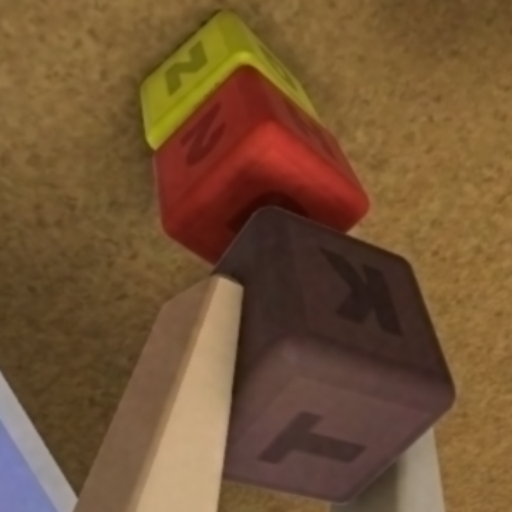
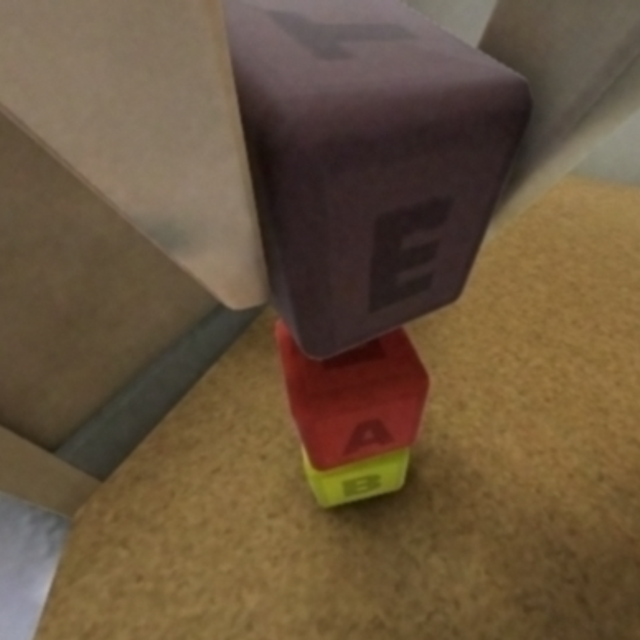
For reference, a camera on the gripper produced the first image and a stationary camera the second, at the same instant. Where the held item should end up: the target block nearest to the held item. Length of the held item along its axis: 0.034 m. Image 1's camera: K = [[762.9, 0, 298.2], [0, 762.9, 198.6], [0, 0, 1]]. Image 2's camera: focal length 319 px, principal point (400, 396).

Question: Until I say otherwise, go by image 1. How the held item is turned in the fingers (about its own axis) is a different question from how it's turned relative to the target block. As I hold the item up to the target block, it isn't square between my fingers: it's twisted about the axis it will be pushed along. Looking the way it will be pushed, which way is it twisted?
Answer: Counterclockwise
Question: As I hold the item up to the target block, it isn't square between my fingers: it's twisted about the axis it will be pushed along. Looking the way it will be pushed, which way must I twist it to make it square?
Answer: Clockwise
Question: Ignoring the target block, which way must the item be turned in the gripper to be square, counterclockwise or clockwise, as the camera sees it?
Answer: It must be turned clockwise in the gripper.
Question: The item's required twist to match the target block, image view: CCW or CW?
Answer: CW
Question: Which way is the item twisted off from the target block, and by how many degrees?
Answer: Counterclockwise, 15°
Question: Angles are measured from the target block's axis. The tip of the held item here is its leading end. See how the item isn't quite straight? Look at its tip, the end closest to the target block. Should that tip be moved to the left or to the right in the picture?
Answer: Left
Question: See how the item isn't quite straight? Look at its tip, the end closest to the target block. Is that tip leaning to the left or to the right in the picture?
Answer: Right
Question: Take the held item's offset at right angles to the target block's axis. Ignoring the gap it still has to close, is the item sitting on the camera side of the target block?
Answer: No
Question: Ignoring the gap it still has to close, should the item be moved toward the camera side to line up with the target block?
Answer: Yes
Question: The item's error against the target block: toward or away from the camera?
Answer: Away
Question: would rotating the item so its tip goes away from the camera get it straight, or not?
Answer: yes
